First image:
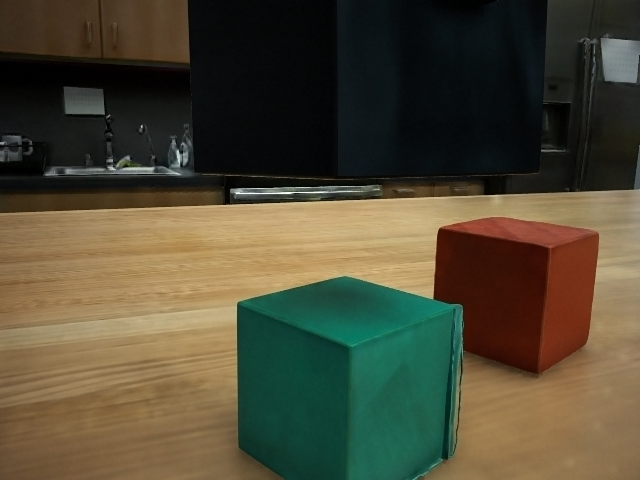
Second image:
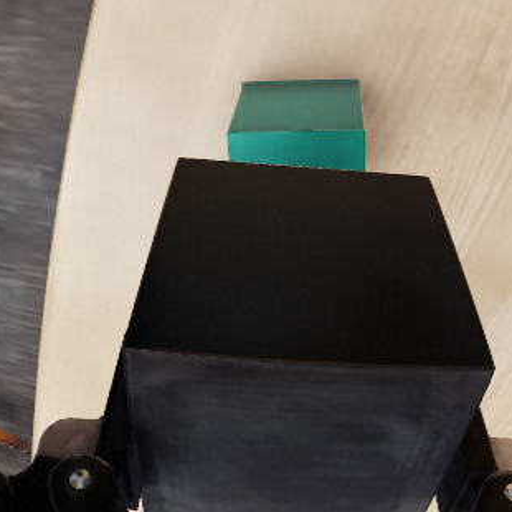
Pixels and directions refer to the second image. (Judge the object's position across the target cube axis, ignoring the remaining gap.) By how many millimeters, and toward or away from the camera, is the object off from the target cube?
2 mm away from the camera.

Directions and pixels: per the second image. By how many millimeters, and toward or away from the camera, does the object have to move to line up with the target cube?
2 mm toward the camera.

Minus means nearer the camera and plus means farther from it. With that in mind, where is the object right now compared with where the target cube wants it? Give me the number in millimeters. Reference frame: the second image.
+2 mm

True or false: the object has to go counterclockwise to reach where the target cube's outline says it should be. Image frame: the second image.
True.

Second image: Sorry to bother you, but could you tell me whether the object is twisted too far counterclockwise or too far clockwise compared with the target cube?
Clockwise

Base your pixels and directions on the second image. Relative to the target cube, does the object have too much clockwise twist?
Yes.

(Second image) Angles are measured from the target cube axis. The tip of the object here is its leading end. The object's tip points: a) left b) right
a

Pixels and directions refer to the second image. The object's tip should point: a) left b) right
b
